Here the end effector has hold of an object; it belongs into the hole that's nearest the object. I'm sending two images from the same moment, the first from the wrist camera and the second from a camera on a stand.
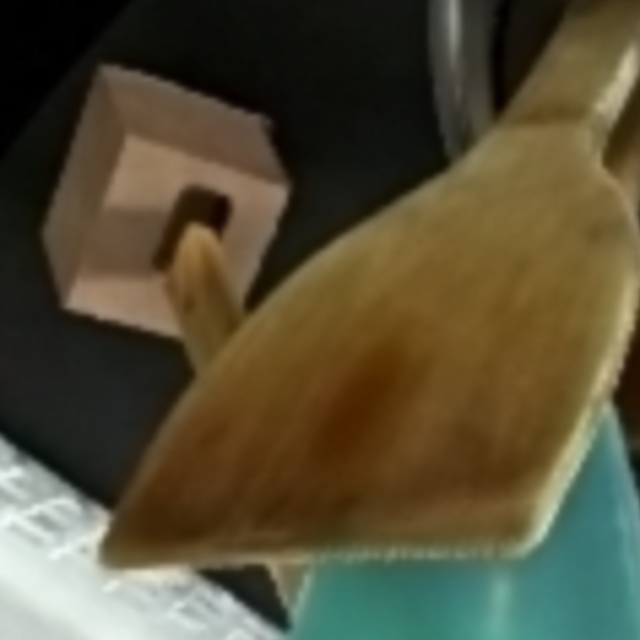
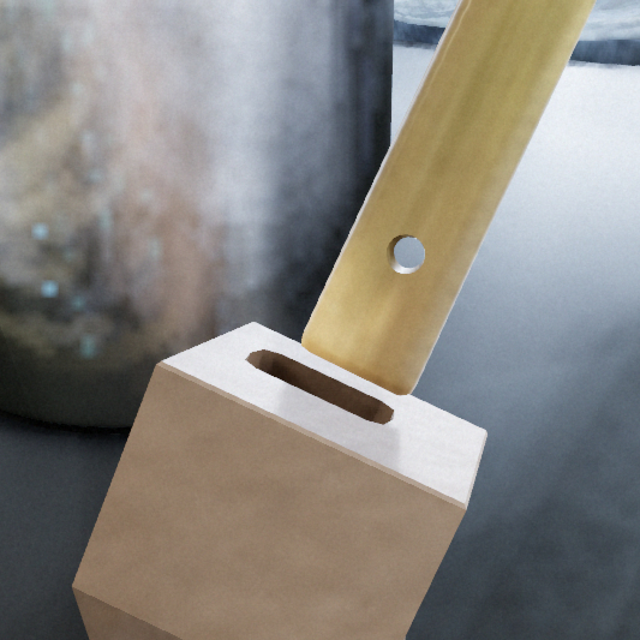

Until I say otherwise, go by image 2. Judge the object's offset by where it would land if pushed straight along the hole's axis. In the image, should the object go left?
Yes

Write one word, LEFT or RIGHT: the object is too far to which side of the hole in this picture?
RIGHT

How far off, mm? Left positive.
-4 mm

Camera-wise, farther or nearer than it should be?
Nearer
